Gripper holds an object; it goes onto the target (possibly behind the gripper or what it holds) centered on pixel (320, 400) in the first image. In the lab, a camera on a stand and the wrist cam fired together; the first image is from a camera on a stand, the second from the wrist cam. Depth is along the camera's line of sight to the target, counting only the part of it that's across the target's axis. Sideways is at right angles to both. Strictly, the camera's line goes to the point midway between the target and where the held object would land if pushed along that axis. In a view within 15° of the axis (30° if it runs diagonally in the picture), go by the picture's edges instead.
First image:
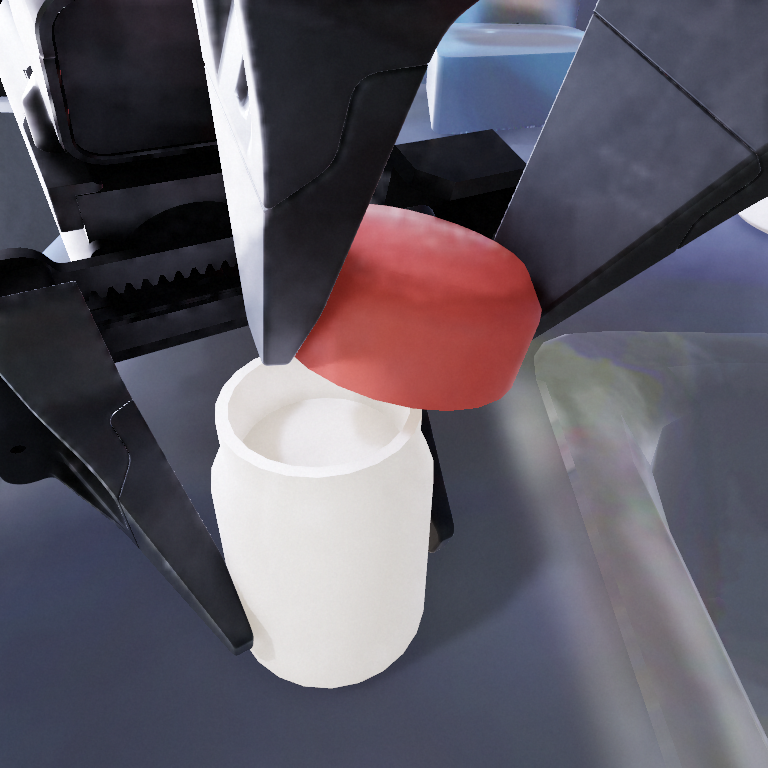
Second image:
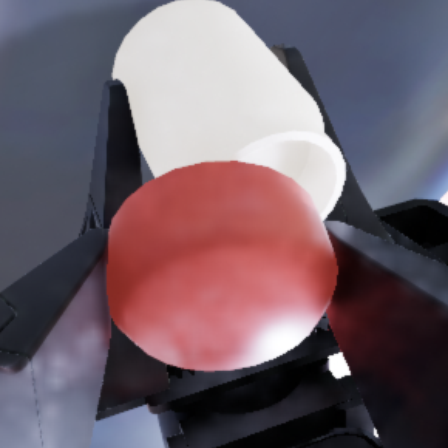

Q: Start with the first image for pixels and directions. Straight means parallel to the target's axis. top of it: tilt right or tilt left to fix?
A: left
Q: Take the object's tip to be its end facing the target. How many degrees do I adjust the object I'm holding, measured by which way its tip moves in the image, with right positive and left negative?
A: 12.9°
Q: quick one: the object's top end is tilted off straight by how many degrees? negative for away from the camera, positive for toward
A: -6.3°
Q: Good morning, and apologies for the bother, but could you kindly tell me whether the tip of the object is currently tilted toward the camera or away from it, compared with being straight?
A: Toward
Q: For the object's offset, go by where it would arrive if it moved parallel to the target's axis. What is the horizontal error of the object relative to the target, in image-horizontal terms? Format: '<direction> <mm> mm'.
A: right 12.8 mm
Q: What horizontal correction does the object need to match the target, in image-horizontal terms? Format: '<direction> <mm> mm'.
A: left 12.8 mm
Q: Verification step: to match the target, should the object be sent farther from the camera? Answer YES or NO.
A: NO
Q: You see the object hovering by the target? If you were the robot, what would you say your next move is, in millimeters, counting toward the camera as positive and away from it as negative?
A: +8.3 mm
